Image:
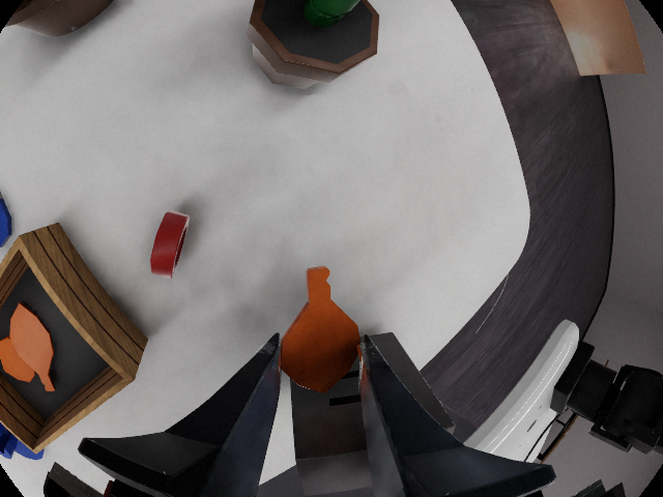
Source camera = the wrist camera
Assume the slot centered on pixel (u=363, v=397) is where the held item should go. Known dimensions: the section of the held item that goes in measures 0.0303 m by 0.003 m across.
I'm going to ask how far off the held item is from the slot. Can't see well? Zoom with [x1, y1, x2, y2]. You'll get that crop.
[170, 210, 440, 480]
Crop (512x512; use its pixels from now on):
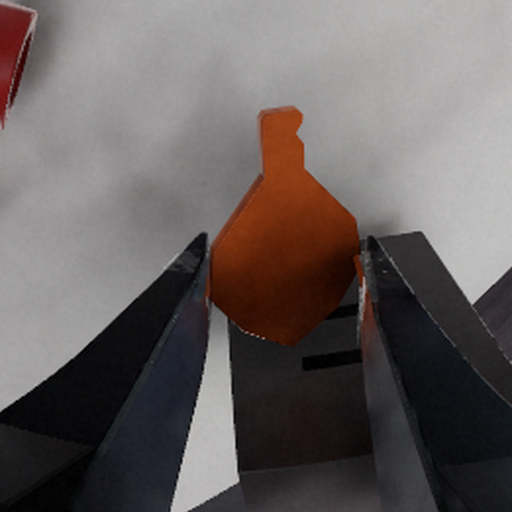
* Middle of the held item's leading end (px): (291, 343)
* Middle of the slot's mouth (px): (366, 354)
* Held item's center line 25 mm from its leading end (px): (286, 259)
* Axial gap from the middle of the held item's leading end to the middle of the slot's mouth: 6.6 mm
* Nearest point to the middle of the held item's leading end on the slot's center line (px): (367, 335)
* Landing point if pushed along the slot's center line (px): (293, 362)
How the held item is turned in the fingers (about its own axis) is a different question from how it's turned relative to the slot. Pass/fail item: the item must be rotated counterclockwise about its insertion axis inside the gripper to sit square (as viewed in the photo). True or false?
False
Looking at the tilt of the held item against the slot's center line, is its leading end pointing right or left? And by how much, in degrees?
1° left
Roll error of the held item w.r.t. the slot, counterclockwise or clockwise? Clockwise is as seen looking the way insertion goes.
Counterclockwise
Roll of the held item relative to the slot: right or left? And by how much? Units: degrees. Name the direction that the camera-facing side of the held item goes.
12° right
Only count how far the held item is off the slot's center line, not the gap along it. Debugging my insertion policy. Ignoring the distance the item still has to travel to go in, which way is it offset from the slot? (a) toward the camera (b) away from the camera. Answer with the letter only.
a
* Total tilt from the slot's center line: 1°
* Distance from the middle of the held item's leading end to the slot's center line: 17.7 mm
